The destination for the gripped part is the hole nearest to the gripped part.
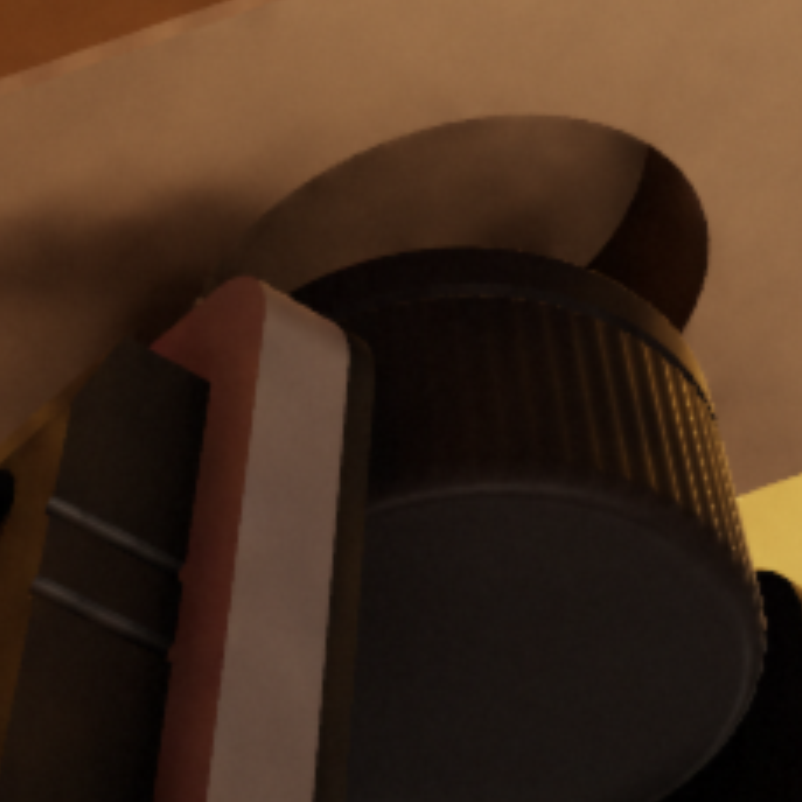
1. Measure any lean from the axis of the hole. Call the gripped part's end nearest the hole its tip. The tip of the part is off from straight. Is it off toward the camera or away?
away
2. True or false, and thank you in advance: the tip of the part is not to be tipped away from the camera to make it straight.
True
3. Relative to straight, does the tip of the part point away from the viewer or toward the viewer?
away
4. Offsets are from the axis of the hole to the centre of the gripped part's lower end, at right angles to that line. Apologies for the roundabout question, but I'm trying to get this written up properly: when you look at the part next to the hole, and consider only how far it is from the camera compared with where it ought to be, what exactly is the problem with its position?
It's too far from the camera
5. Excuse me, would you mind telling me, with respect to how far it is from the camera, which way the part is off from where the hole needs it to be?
Too far from the camera
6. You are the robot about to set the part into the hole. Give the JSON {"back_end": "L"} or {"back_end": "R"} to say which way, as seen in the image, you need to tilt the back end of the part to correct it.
{"back_end": "R"}
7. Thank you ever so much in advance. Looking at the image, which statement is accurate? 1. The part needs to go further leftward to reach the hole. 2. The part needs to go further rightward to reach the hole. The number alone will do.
2
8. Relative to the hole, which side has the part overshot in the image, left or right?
Left
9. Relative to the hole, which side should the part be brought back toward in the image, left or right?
Right
